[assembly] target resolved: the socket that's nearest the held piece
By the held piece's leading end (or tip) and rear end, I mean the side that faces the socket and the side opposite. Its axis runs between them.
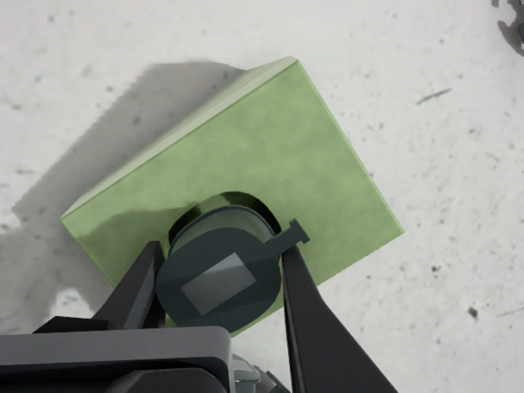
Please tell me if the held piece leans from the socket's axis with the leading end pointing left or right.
Right
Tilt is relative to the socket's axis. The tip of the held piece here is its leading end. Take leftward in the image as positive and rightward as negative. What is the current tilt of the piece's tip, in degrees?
-3°
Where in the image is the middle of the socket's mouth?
[224, 246]
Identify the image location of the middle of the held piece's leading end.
[224, 255]
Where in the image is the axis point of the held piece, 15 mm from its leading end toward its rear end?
[219, 276]
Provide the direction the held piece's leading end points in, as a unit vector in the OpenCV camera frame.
[0.01, -0.28, 0.96]
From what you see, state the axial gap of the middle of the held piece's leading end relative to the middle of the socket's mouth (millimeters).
6.6
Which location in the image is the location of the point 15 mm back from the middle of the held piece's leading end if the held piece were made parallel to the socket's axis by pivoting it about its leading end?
[223, 275]
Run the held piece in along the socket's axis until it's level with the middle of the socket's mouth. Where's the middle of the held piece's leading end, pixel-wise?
[224, 247]
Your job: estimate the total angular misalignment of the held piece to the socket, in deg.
3
